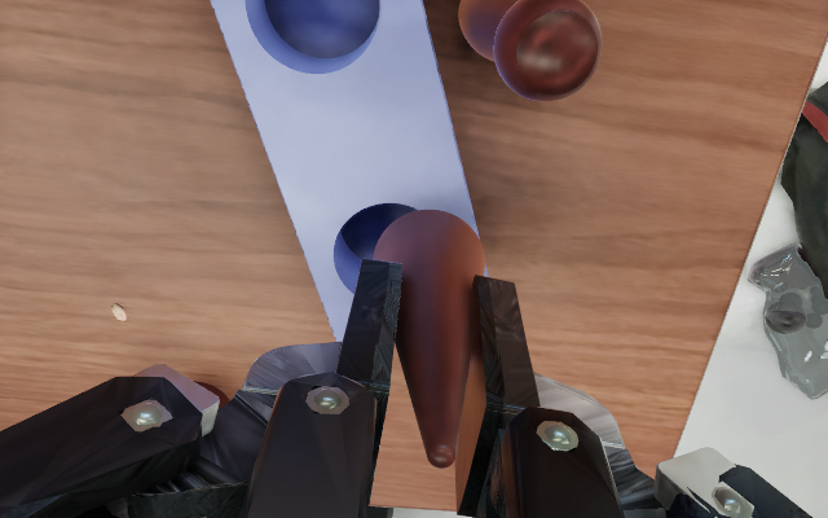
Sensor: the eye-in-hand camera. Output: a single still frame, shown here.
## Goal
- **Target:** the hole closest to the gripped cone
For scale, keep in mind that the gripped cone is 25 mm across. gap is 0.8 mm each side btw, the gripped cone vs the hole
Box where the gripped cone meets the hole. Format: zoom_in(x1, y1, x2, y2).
zoom_in(160, 28, 650, 518)
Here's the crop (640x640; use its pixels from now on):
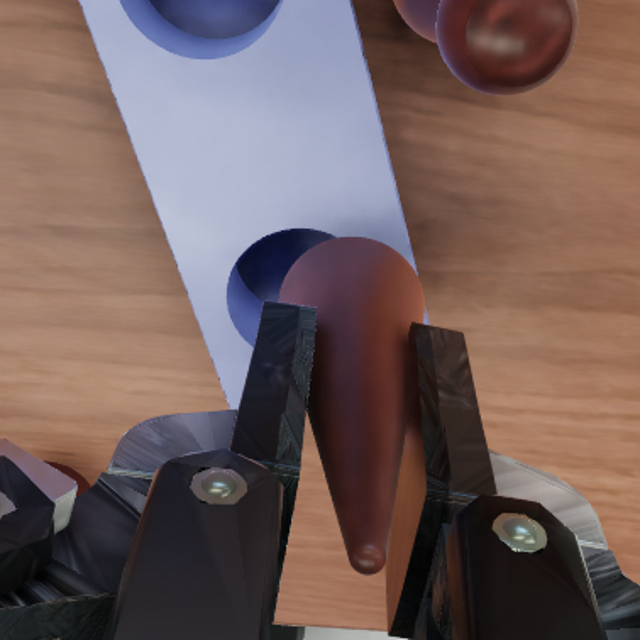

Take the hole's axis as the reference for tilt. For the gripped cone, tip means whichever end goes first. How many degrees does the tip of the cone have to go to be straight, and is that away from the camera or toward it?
9°, toward the camera

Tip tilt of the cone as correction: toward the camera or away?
As correction, the tip should be tilted 9° toward the camera.

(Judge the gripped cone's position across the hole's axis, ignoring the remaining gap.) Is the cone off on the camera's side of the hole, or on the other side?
the camera's side

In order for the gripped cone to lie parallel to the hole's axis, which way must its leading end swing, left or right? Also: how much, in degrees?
1° left

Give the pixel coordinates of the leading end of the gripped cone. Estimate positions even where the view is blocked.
[351, 308]

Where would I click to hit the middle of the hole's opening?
[300, 298]

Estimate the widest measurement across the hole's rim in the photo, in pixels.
148

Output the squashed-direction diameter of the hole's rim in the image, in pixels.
134

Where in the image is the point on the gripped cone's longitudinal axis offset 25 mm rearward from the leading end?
[355, 359]

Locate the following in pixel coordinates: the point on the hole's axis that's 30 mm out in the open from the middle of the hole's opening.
[300, 384]

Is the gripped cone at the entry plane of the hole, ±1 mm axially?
no

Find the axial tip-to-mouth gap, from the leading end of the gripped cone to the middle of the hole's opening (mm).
8.4

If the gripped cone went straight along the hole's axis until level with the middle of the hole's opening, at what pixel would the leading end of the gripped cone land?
[349, 288]
